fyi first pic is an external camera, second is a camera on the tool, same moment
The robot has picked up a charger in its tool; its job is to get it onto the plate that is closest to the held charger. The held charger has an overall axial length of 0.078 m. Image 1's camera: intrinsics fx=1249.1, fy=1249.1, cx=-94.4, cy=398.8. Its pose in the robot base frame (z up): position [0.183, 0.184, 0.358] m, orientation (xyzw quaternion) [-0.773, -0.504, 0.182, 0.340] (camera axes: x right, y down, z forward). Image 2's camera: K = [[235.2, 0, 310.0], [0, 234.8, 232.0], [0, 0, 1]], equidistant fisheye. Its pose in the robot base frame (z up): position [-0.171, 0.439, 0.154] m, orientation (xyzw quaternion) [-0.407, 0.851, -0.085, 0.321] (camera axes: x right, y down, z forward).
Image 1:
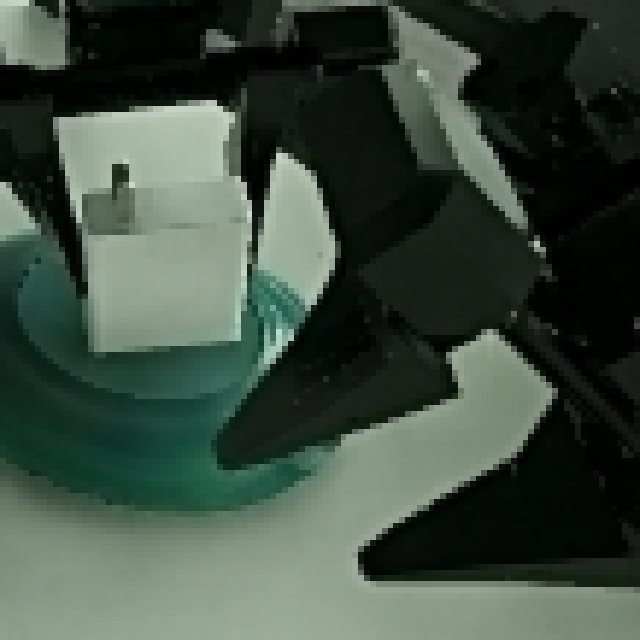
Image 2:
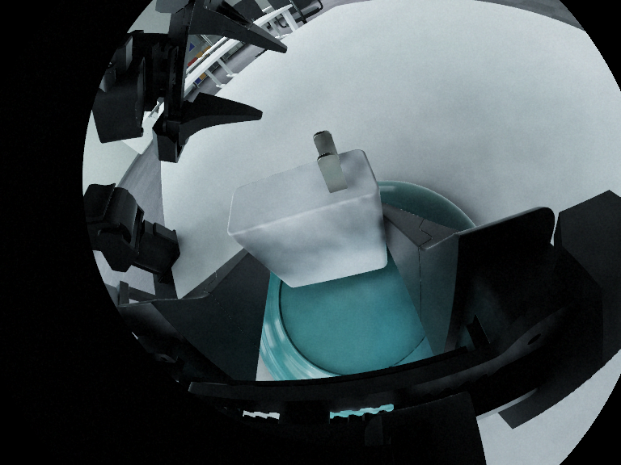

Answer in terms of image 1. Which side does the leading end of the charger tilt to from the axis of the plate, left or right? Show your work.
Leading end at (160, 325)
50 mm back along its center line: (164, 230)
If it were straight, that would be at (187, 224)
The difference has a component of 20.8 px left
At about 2.74 px/mm, that's 20.8 / 2.74 = 7.6 mm
Its tail end leans asin(7.6 / 50) = 9° that way, so its leading end points right
Final answer: Right
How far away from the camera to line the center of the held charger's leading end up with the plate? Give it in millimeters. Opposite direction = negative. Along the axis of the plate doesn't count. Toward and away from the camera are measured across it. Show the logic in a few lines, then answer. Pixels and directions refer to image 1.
Image 1: leading end at (160, 325), plate at (136, 314)
Image 2: leading end at (334, 258), plate at (353, 287)
Let g be the gap along the axis, d the offset away from image 1's camera, and s the offset to the right in image 1
s ≈ 10.3 mm
In image 1 it looks -2.2 mm out along the axis: 0.78 g + 0.63 d - 0.01 s = -2.2
In image 2 it looks -8.3 mm across the axis (down is positive): 0.89 d + 0.46 s = -8.3
Solving: g = 9.1 mm, d = -14.6 mm
Final answer: +14.6
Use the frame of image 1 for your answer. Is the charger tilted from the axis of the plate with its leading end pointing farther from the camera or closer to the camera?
Farther
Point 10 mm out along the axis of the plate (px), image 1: (141, 295)
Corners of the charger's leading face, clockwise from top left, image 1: (83, 309), (228, 296), (240, 341), (90, 355)
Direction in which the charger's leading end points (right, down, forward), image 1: [0.12, 0.66, 0.74]
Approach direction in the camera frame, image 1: [-0.06, 0.71, 0.70]
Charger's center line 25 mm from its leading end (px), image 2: (322, 237)
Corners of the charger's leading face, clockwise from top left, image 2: (287, 251), (378, 228), (388, 266), (289, 289)
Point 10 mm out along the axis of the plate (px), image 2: (347, 283)
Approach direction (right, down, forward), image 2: [0.48, 0.40, 0.78]
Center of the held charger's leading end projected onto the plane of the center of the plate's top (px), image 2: (340, 263)
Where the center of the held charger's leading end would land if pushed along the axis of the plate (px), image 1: (155, 342)
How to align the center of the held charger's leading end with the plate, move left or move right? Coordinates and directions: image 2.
Right
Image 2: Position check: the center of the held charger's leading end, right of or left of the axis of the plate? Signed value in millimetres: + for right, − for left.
-7.4
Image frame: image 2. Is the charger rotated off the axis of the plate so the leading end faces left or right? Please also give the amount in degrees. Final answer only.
10° left
